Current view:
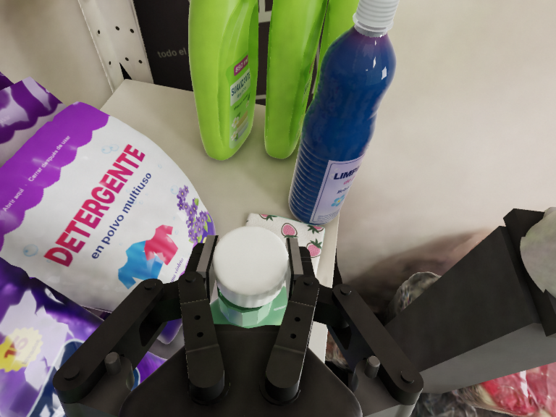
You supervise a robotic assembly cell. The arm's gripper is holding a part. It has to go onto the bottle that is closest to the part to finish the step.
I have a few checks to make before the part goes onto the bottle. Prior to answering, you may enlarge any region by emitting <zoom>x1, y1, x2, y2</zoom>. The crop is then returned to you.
<zoom>200, 220, 320, 340</zoom>
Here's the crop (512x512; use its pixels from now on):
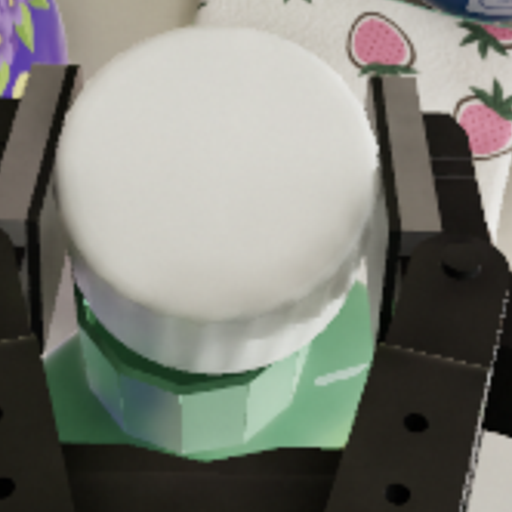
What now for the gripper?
Tilt the part's rear end 9.1° away from the viewer, pivoting on its lower end. Move the part 3.1 mm to the left and 3.7 mm toward the viewer. Then guide it straight on.
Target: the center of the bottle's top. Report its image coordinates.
(195, 271)
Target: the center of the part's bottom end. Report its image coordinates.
(217, 233)
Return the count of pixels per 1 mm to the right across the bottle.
6.7
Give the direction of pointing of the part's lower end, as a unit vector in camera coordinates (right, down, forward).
[-0.08, 0.44, 0.89]
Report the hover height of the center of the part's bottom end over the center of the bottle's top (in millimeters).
5.2 mm
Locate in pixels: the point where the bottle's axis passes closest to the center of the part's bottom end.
(195, 257)
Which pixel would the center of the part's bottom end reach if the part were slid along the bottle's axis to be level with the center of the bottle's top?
(216, 247)
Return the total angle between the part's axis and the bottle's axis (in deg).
9.1°
